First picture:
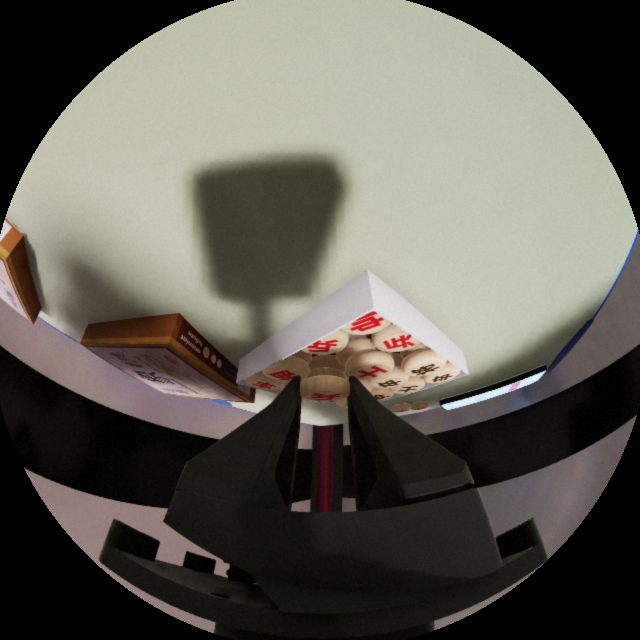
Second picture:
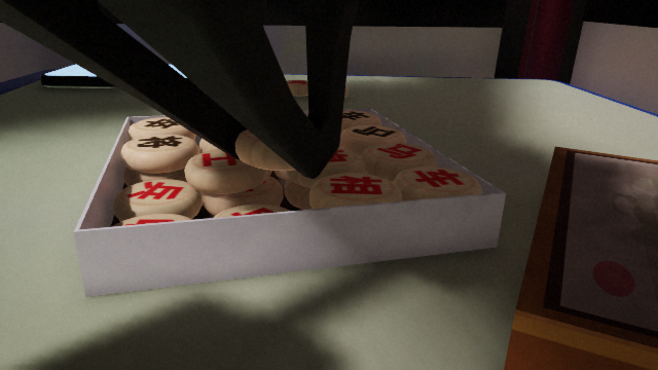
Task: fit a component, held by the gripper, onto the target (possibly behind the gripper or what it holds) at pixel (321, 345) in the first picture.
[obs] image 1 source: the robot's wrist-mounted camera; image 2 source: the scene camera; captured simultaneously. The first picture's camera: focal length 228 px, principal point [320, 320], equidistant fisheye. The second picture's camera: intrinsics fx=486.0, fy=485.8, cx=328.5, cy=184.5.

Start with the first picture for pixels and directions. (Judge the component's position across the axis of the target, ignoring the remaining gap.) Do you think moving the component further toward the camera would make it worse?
No

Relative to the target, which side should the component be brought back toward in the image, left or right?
Left

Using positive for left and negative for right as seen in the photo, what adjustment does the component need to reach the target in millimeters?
+2 mm

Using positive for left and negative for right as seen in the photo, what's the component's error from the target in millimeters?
-2 mm
